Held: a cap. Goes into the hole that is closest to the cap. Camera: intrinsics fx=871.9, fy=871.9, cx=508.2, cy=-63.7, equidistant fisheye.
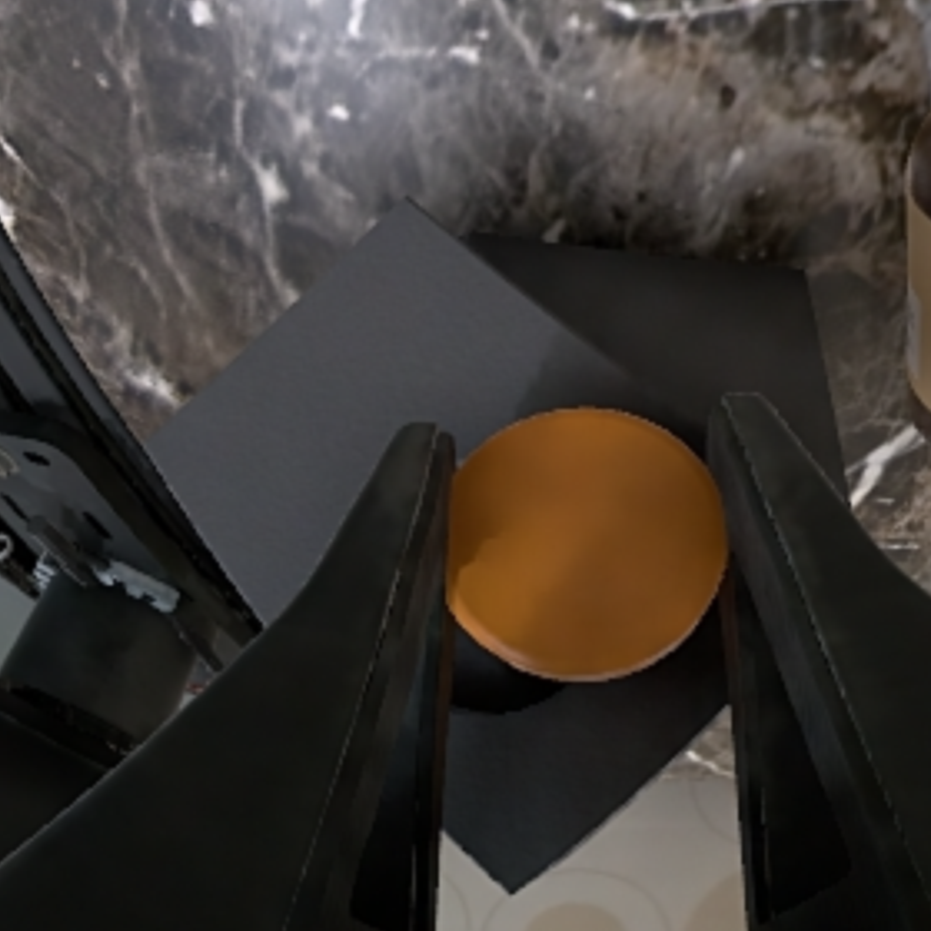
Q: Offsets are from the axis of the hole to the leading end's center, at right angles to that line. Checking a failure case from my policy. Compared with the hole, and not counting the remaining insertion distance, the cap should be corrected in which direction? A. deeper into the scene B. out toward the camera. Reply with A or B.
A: A
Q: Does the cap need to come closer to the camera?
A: No.
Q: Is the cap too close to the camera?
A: Yes.
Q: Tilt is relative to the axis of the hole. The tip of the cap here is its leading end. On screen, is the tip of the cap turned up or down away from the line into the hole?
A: down
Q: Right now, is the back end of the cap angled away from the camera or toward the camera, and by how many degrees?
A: Toward the camera, 8.9 degrees
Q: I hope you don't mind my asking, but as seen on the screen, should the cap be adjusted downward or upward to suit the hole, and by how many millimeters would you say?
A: Downward, 8.1 mm
